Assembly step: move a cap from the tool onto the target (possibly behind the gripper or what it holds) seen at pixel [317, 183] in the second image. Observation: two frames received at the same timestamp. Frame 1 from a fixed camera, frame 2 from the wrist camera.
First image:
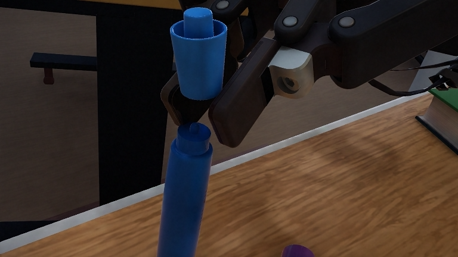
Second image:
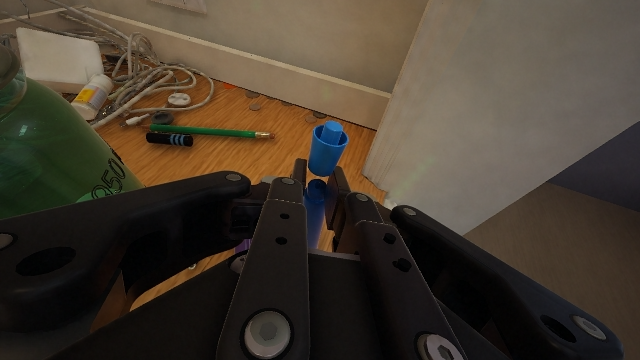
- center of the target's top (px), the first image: (195, 123)
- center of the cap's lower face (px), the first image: (201, 89)
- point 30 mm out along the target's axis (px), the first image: (207, 47)
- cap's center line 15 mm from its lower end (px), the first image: (199, 49)
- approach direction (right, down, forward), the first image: [-0.17, 0.81, 0.57]
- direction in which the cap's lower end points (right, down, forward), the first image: [0.00, 0.81, 0.59]
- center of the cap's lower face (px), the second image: (320, 167)
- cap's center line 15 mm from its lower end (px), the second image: (327, 146)
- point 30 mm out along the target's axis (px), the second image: (323, 146)
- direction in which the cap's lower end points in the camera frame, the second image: [-0.23, 0.68, 0.69]
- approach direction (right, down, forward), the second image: [-0.10, 0.62, 0.78]
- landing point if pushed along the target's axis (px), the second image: (317, 183)
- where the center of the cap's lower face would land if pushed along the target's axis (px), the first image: (196, 123)

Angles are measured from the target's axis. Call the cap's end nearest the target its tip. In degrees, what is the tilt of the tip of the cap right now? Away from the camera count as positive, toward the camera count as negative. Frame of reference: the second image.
-7°

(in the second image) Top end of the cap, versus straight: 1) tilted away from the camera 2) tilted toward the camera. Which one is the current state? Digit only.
1
